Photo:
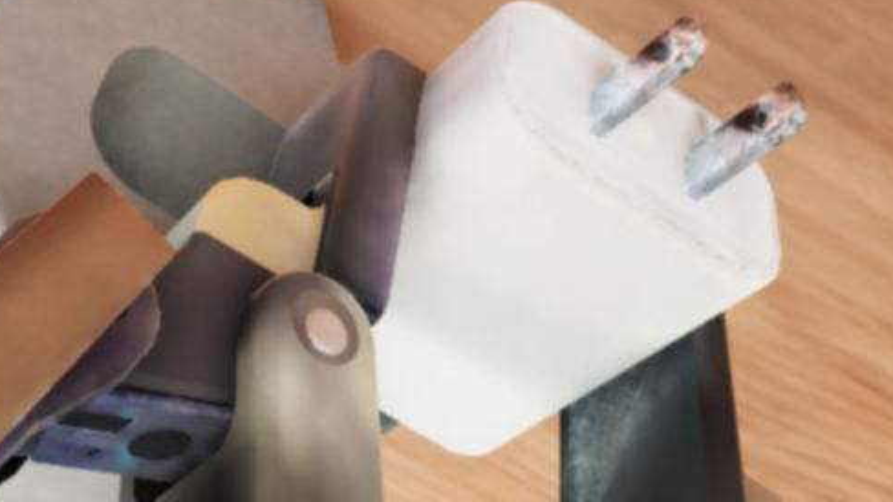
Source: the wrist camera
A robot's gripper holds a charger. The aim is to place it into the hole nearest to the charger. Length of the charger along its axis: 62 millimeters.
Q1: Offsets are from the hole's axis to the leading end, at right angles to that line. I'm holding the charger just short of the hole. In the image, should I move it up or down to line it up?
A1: up

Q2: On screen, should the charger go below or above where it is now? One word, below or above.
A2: above

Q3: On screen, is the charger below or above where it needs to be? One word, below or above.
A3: below

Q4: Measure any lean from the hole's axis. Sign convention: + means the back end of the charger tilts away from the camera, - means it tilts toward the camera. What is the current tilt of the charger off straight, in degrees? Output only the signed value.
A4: -5.8

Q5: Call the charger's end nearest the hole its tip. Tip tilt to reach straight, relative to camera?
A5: 5.8° toward the camera.
